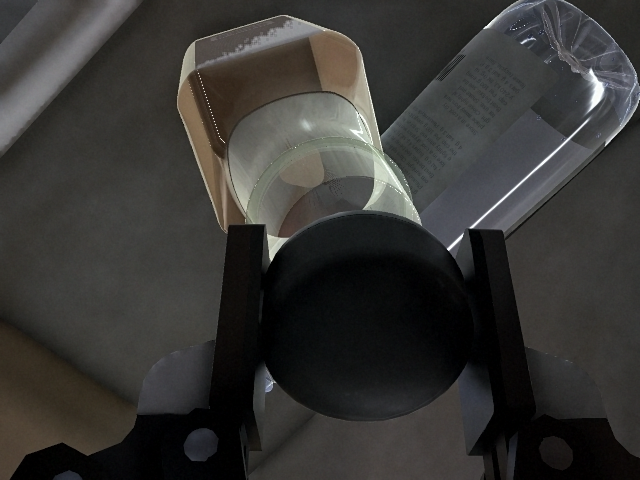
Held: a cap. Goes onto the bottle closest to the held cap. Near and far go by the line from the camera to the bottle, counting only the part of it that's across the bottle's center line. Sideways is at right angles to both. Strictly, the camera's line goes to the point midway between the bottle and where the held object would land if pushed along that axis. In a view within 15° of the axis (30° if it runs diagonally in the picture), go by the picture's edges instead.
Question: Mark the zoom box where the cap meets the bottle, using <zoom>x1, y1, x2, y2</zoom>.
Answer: <zoom>130, 90, 520, 480</zoom>
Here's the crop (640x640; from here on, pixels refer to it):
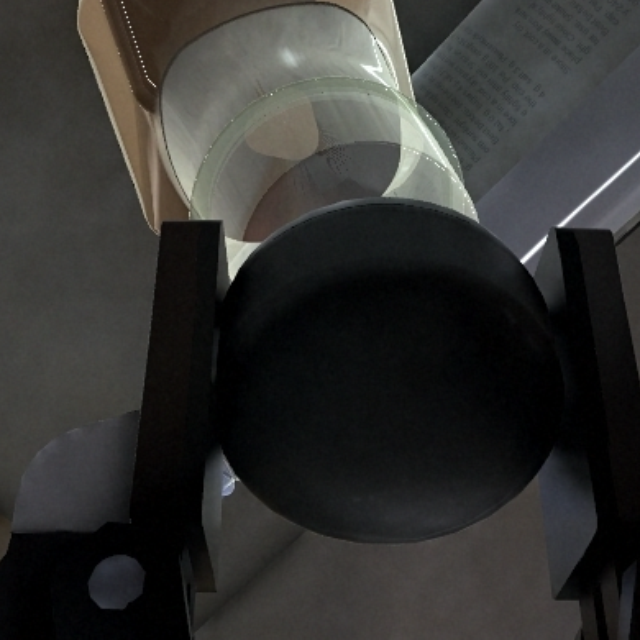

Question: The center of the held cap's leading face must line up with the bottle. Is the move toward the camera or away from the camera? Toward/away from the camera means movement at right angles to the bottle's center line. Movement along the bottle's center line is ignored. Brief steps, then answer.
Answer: Leading end at (380, 341), bottle at (363, 262)
Gap along the axis ≈ 5.3 mm
Pushed straight on, it lands at (370, 322)
Its miss has a component of 55.9 px away from the camera
Scale that way ≈ 7.06 px/mm
Offset = 55.9 / 7.06 = 7.9 mm
So: Toward

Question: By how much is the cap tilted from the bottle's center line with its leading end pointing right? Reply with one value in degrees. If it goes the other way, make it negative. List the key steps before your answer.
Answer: Leading end at (380, 341)
10 mm back along its center line: (385, 389)
If it were straight, that would be at (401, 382)
The difference has a component of 17.5 px left
At about 8.82 px/mm, that's 17.5 / 8.82 = 2.0 mm
Its rear end leans asin(2.0 / 10) = 12° that way, so its leading end points right
So: 12

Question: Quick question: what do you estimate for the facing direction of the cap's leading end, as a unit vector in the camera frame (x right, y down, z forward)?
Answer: [0.00, -0.46, 0.89]

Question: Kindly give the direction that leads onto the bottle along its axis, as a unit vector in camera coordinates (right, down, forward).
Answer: [-0.18, -0.38, 0.91]

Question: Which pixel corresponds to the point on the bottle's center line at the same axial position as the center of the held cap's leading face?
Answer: (373, 279)
